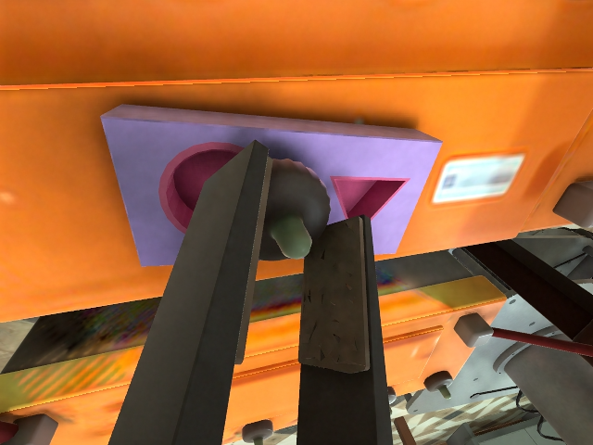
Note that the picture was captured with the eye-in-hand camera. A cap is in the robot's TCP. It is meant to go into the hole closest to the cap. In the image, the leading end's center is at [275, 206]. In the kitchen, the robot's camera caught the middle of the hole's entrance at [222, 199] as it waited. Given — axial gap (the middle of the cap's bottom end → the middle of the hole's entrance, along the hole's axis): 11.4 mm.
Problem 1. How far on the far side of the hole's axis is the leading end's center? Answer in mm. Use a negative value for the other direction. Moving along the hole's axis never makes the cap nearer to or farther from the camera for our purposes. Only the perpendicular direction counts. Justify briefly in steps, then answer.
Leading end at [275, 206], hole at [222, 199]
Gap along the axis ≈ 11.4 mm
Pushed straight in, it lands at [270, 191]
Its miss has a component of 2.8 px closer to the camera
Scale that way ≈ 2.34 px/mm
Offset = 2.8 / 2.34 = 1.2 mm
Final answer: -1.2
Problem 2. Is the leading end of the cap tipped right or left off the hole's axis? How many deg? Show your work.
Leading end at [275, 206]
20 mm back along its center line: [294, 241]
If it were straight, that would be at [285, 241]
The difference has a component of 9.5 px right
At about 3.43 px/mm, that's 9.5 / 3.43 = 2.8 mm
Its tail end leans asin(2.8 / 20) = 8° that way, so its leading end points left
Final answer: 8 deg left
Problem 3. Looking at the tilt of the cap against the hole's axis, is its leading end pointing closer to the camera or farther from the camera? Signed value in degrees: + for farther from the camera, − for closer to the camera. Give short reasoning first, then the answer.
Leading end at [275, 206]
20 mm back along its center line: [294, 241]
If it were straight, that would be at [285, 241]
The difference has a component of 1.7 px farther from the camera
At about 2.71 px/mm, that's 1.7 / 2.71 = 0.6 mm
Its tail end leans asin(0.6 / 20) = 2° that way, so its leading end points closer to the camera
Final answer: -2
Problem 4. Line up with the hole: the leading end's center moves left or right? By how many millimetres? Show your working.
Leading end at [275, 206], hole at [222, 199]
Gap along the axis ≈ 11.4 mm
Pushed straight in, it lands at [270, 191]
Its miss has a component of 49.0 px right
Scale that way ≈ 2.67 px/mm
Offset = 49.0 / 2.67 = 18.4 mm
Final answer: 18.4 mm left
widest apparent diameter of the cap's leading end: 104 px
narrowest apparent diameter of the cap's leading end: 85 px
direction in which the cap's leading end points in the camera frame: [-0.35, -0.55, 0.76]
